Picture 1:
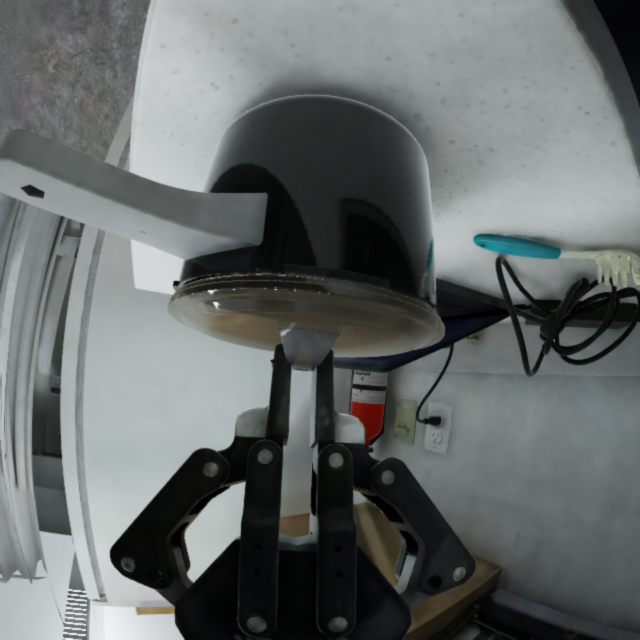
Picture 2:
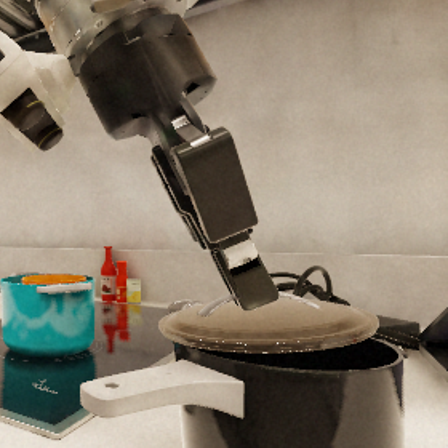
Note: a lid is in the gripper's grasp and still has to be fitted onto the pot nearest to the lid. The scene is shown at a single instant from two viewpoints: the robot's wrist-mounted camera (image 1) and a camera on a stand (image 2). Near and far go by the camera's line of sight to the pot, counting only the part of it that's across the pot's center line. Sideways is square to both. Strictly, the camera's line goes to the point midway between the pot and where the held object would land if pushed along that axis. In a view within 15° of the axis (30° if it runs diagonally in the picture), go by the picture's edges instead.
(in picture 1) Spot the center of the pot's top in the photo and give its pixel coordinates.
(306,308)

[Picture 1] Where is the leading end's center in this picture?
(305,322)

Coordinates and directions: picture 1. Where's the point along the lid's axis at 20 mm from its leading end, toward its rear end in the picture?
(301,369)

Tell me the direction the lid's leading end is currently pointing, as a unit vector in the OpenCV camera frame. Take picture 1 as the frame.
[0.08, -0.97, 0.23]

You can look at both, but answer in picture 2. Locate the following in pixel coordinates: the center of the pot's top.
(276,339)

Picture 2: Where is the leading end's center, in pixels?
(259,326)

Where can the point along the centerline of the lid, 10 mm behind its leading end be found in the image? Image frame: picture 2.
(256,309)

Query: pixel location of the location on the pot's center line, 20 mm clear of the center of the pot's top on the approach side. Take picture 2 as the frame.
(274,304)

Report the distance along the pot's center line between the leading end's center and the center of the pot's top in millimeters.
7.2 mm

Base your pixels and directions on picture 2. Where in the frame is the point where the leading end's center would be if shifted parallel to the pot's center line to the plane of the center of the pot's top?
(259,339)

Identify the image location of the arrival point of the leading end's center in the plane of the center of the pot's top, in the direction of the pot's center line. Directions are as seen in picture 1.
(307,305)

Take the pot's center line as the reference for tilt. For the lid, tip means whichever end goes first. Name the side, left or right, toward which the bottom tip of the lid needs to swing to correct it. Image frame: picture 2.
left

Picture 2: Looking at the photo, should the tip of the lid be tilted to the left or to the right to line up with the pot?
To the left.

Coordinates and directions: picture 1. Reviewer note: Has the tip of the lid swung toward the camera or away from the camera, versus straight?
The tip has swung 6° away from the camera.

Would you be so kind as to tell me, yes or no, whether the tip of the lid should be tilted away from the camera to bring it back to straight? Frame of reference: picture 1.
No
